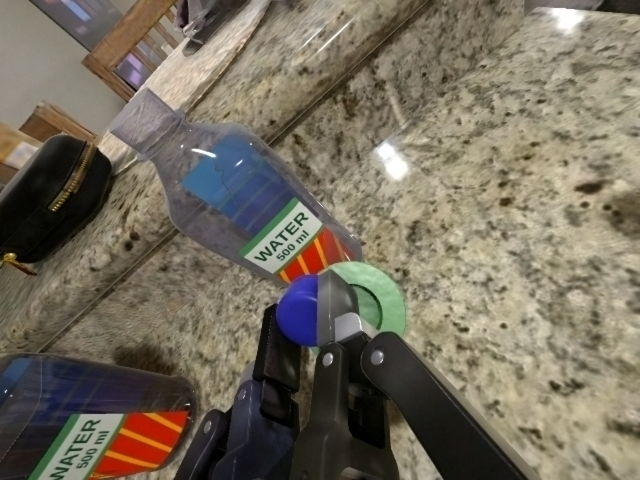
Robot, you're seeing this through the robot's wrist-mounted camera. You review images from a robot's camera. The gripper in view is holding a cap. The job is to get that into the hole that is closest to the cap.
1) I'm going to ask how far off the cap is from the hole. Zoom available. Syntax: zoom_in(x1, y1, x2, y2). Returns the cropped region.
zoom_in(220, 210, 420, 410)
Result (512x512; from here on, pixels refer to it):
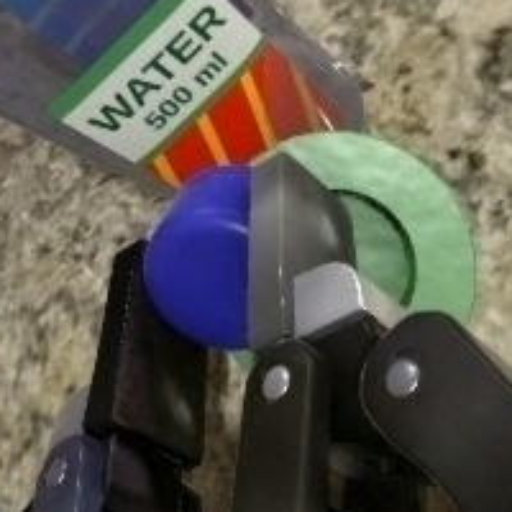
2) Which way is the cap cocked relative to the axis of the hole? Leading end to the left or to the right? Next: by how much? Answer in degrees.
Right, 8.5 degrees
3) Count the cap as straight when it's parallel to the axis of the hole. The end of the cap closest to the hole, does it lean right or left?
It leans right.
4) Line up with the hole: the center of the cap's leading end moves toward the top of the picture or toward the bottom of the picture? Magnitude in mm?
Down, 8 mm
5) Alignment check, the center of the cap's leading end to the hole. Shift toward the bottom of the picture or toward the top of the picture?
Down
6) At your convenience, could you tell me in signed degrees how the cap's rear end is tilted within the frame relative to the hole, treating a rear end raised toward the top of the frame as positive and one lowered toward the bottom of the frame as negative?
-26.2°
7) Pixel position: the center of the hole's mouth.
[336, 268]
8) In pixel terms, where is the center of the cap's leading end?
[243, 232]
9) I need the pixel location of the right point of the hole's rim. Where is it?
[416, 269]
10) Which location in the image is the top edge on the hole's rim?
[336, 188]
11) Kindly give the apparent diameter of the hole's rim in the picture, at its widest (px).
162 px
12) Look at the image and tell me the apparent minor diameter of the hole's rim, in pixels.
156 px
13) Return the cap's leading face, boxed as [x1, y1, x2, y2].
[170, 163, 320, 296]
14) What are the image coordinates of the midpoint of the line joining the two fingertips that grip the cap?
[231, 227]
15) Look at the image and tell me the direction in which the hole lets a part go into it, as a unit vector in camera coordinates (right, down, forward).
[0.09, 0.10, 0.99]
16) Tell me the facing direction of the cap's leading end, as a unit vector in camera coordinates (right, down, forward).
[0.23, -0.36, 0.91]
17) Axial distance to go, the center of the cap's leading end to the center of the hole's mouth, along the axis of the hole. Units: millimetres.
Hard to tell when looking along the axis: about 7 to 24 mm. A side view would help.
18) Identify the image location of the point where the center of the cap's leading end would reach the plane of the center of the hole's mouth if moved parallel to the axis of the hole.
[248, 227]
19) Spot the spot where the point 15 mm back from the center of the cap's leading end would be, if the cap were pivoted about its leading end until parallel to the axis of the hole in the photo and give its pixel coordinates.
[234, 242]
